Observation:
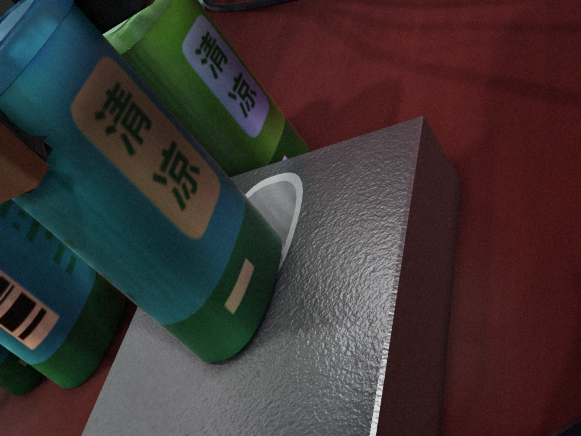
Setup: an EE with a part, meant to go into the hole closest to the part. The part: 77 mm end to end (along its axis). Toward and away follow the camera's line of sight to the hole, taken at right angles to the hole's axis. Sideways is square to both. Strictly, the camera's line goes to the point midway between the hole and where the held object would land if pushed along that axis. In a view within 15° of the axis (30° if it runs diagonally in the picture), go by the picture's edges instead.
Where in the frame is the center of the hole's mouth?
(255,237)
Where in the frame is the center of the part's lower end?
(239,291)
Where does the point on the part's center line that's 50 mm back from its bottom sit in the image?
(93,147)
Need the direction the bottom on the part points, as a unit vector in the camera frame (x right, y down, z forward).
[0.55, 0.64, 0.54]
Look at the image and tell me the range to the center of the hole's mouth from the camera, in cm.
18.2 cm
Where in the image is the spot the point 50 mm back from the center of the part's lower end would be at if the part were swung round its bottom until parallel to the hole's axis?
(97,145)
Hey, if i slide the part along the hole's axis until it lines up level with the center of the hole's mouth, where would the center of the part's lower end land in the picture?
(243,295)
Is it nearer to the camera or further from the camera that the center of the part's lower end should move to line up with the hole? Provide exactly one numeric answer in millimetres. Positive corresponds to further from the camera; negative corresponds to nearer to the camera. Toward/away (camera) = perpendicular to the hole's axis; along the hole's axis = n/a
15.3
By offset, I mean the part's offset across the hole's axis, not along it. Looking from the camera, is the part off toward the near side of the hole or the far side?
Near side
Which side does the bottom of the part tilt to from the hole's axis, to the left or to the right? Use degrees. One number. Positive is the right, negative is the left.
1
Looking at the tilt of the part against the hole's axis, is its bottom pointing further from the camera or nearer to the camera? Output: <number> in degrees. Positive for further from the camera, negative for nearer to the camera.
-1
